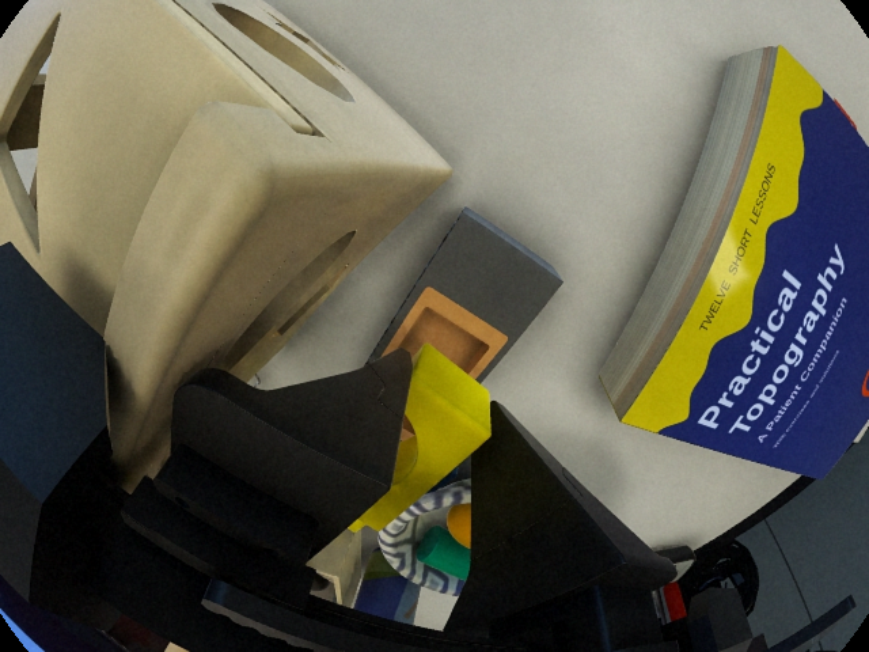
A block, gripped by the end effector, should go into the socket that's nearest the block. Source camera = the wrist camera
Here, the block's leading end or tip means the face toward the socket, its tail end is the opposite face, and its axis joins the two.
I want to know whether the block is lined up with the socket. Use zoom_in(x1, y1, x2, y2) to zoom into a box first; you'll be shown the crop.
zoom_in(280, 220, 570, 510)
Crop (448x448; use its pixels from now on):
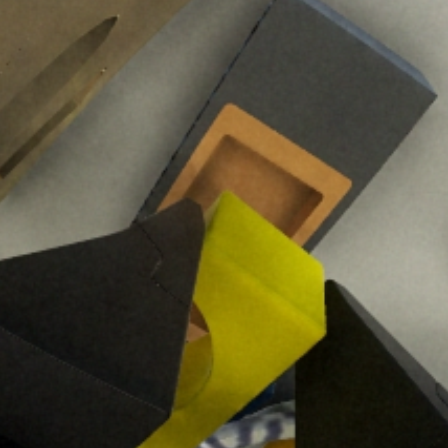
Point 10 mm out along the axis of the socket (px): (211, 264)
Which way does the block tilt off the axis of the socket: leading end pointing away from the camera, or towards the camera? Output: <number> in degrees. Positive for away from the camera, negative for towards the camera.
8.5
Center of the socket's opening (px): (217, 245)
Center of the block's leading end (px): (197, 311)
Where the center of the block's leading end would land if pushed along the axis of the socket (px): (217, 245)
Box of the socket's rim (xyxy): [124, 132, 325, 334]
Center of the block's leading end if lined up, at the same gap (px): (196, 311)
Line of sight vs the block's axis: 32.6°
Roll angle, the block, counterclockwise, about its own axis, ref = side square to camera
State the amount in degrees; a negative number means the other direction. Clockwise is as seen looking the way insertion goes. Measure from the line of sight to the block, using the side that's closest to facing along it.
-23.1
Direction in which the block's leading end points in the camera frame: [0.09, -0.28, 0.96]
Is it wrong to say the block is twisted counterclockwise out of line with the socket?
Yes
